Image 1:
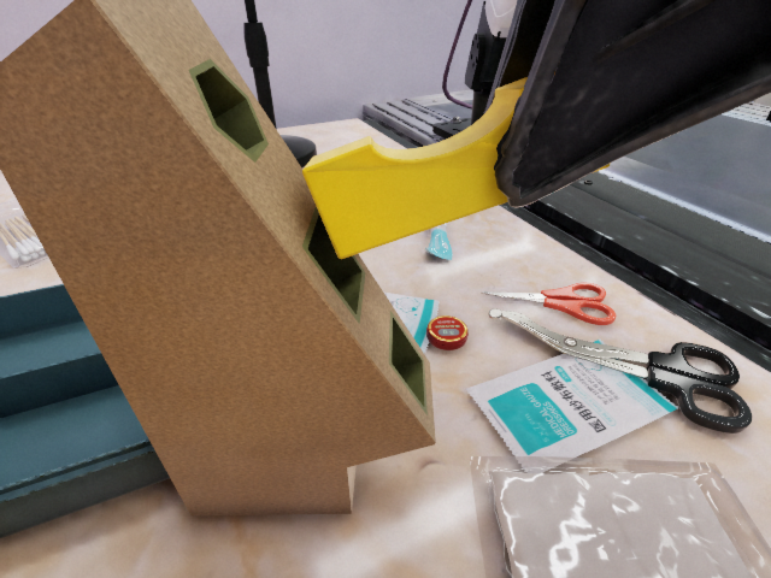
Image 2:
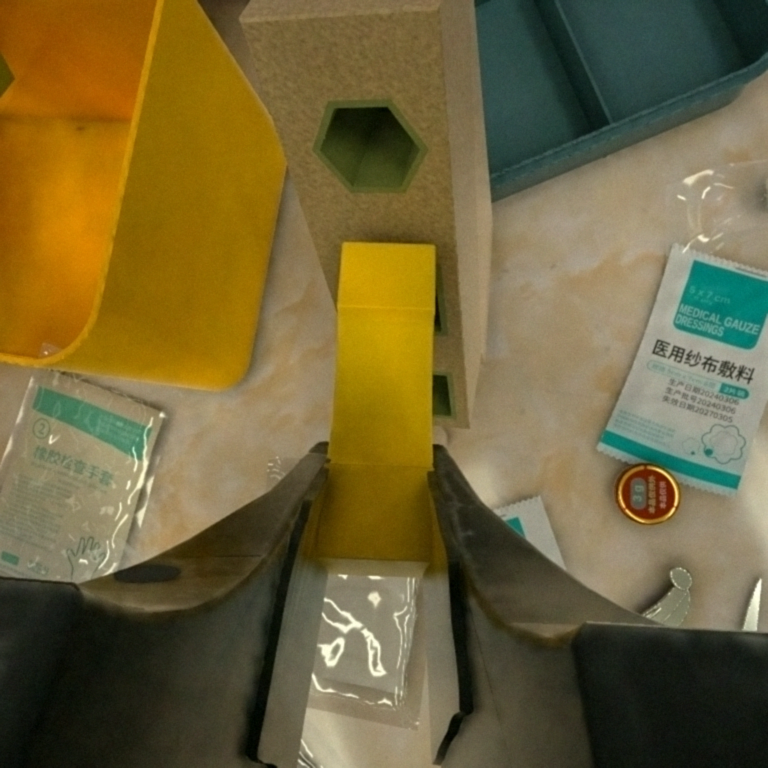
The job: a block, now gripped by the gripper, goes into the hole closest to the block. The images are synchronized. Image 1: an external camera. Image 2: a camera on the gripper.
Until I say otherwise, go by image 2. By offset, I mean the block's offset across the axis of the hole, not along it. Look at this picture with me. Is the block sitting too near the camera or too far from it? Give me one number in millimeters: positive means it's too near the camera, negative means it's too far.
+17.1 mm
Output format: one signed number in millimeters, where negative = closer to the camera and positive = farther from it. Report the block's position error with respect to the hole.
-17.1
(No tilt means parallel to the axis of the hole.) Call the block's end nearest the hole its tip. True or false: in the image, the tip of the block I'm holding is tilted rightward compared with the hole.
False
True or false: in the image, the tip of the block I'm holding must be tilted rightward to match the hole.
True
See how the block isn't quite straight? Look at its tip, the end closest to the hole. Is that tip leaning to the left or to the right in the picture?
Left
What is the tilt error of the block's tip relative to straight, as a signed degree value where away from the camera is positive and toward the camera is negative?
-6°
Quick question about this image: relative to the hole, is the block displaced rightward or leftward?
It's displaced leftward.
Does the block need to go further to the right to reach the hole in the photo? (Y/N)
Y
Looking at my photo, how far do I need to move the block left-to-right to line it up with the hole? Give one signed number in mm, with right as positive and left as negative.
+4.8 mm
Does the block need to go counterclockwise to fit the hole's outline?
Yes
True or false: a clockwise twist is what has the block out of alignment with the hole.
True
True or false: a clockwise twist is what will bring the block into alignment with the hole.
False
